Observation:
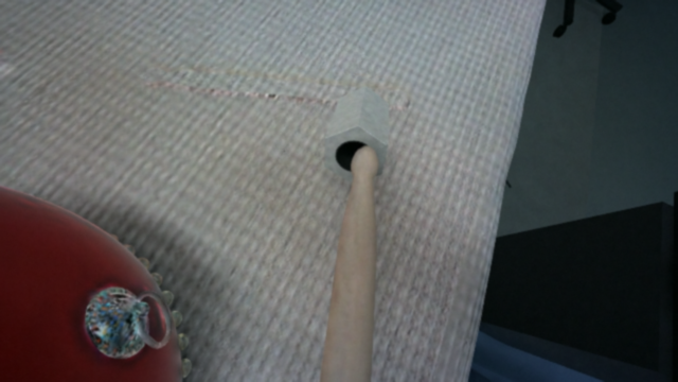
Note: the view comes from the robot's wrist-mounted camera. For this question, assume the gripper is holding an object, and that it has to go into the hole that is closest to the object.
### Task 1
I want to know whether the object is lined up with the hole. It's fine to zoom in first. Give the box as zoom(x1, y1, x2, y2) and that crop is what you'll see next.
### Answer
zoom(280, 70, 450, 240)
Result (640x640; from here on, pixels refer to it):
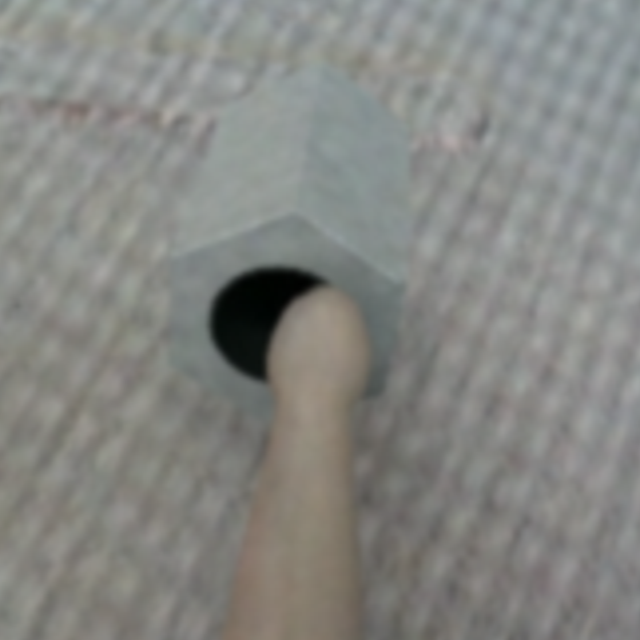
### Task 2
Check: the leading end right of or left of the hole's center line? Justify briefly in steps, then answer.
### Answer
Leading end at (326, 297), hole at (280, 329)
Gap along the axis ≈ 0.5 mm
Pushed straight in, it lands at (327, 294)
Its miss has a component of 40.5 px right
Scale that way ≈ 7.24 px/mm
Offset = 40.5 / 7.24 = 5.6 mm
So: Right
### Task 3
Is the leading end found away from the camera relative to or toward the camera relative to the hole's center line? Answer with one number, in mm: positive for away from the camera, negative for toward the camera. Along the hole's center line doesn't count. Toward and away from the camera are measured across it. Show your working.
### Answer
Leading end at (326, 297), hole at (280, 329)
Gap along the axis ≈ 0.5 mm
Pushed straight in, it lands at (327, 294)
Its miss has a component of 40.4 px toward the camera
Scale that way ≈ 6.08 px/mm
Offset = 40.4 / 6.08 = 6.6 mm
So: -6.6
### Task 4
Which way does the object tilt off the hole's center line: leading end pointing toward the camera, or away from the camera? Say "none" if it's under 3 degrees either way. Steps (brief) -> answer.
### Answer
If it were straight, the object would be seen about 33° from end-on
It's seen about 47° from end-on
Its back end leans 47 - 33 = 14° away from the camera, so its leading end points toward the camera
So: Toward
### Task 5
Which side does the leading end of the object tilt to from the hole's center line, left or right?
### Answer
Left
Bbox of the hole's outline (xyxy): [214, 270, 349, 382]
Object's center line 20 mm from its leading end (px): (314, 417)
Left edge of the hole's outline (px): (213, 319)
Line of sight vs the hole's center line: 36 degrees
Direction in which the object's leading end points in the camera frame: [0.13, -0.83, 0.53]
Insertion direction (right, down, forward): [0.15, -0.68, 0.72]
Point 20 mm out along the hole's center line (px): (264, 421)
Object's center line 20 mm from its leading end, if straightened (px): (315, 390)
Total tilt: 14 degrees
